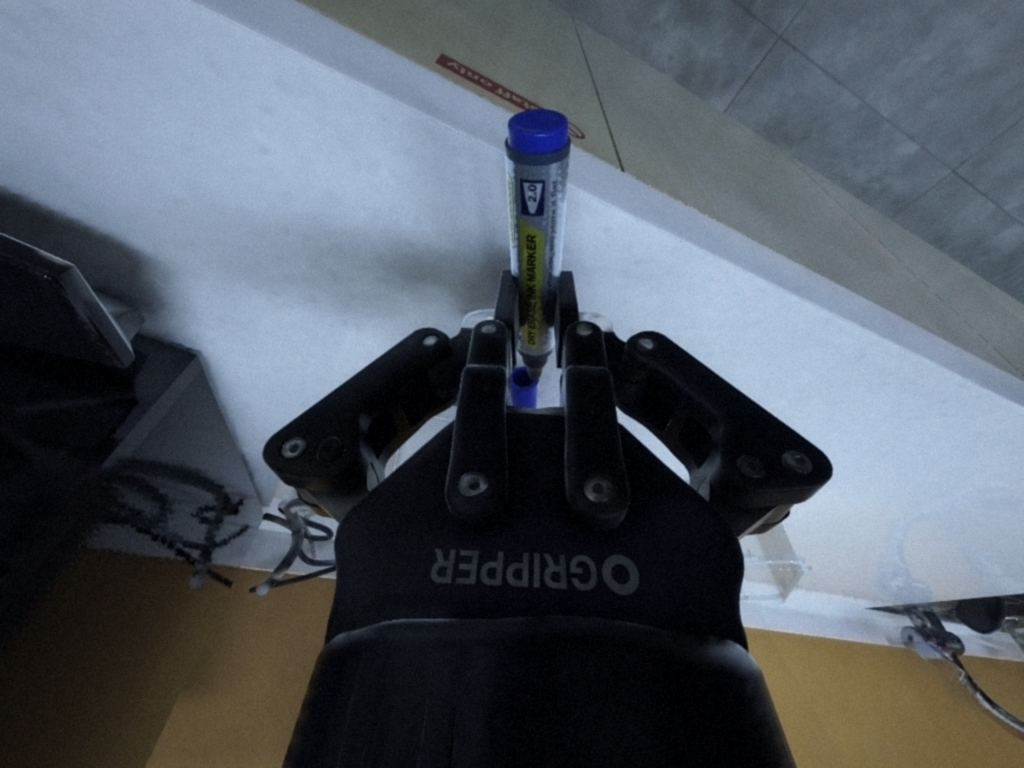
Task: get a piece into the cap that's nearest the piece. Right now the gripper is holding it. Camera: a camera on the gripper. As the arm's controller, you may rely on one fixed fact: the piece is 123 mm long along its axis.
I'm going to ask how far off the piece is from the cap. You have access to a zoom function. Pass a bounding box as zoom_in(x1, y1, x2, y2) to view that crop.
zoom_in(480, 340, 600, 460)
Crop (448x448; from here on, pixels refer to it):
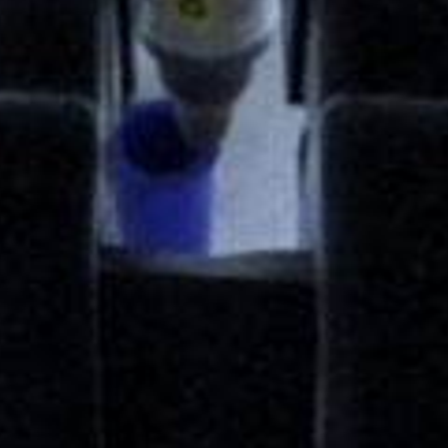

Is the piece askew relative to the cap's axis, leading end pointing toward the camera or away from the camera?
away

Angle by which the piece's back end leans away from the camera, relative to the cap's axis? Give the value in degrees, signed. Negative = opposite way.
-3.9
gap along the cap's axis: 10 mm
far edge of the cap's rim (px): (162, 109)
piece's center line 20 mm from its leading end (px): (205, 71)

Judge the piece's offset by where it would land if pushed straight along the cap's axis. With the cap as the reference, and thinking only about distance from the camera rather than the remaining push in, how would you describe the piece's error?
Closer to the camera than the target

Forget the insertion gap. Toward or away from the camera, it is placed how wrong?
Too much toward the camera
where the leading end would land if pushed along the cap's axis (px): (203, 199)

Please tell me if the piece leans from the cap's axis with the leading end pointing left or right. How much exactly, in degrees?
right, 0.4°
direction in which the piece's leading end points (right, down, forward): [0.04, 0.57, 0.82]
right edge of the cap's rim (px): (205, 142)
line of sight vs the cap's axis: 39.4°
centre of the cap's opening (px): (162, 142)
